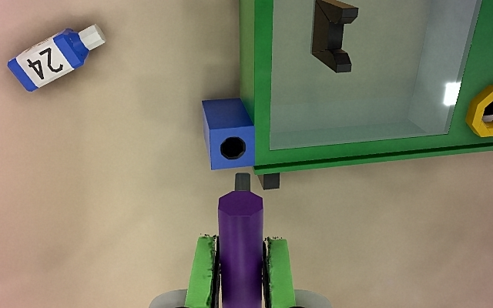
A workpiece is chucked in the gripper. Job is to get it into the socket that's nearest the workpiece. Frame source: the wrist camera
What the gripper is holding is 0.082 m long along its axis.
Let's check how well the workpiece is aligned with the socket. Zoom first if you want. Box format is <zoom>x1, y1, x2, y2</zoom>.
<zoom>160, 120, 280, 240</zoom>
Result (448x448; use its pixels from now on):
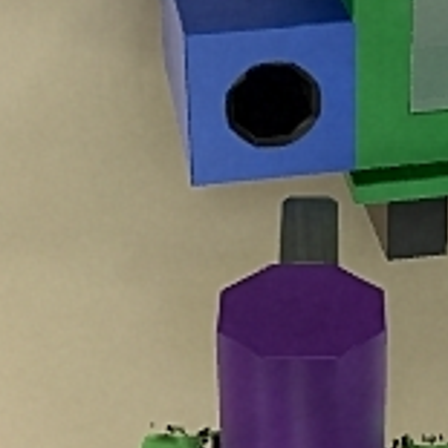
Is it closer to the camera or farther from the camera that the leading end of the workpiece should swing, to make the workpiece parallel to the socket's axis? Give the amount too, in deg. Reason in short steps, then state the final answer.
Leading end at (309, 214)
50 mm back along its center line: (307, 436)
If it were straight, that would be at (387, 437)
The difference has a component of 22.3 px closer to the camera
At about 6.68 px/mm, that's 22.3 / 6.68 = 3.3 mm
Its back end leans asin(3.3 / 50) = 4° that way, so its leading end points farther from the camera
Answer: 4° closer
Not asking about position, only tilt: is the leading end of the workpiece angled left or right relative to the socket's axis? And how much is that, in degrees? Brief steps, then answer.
Leading end at (309, 214)
50 mm back along its center line: (307, 436)
If it were straight, that would be at (387, 437)
The difference has a component of 75.3 px left
At about 8.77 px/mm, that's 75.3 / 8.77 = 8.6 mm
Its back end leans asin(8.6 / 50) = 10° that way, so its leading end points right
Answer: 10° right
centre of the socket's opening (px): (273, 105)
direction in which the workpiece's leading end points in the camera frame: [0.00, -0.46, 0.89]
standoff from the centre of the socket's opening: 34.4 mm
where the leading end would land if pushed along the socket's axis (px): (272, 106)
